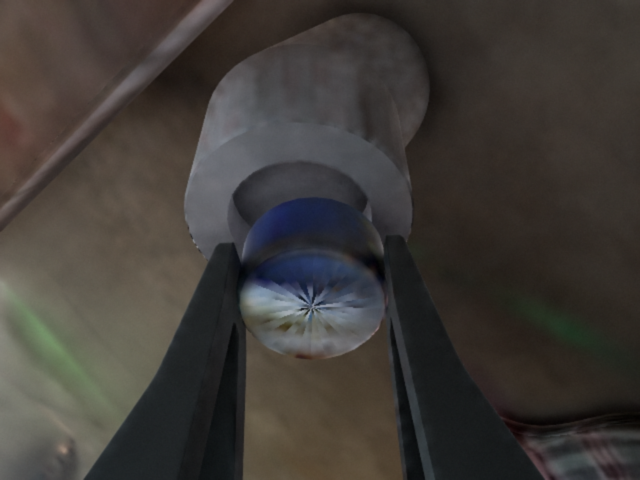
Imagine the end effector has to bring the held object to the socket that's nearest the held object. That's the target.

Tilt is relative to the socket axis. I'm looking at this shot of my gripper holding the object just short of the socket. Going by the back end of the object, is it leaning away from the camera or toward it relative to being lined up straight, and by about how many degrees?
Toward the camera, 8°
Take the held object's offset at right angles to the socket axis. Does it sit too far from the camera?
Yes.
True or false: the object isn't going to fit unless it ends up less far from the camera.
True
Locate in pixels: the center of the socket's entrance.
[299, 220]
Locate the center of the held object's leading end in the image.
[313, 258]
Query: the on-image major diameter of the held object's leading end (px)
140
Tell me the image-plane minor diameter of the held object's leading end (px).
114
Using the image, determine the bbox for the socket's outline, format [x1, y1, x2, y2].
[227, 160, 371, 271]
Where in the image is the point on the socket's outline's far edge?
[298, 272]
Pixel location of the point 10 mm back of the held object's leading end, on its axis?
[312, 287]
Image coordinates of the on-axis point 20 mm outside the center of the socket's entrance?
[297, 287]
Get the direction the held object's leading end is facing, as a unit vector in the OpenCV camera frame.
[0.00, -0.56, 0.83]
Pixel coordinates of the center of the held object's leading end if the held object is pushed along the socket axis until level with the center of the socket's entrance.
[313, 238]
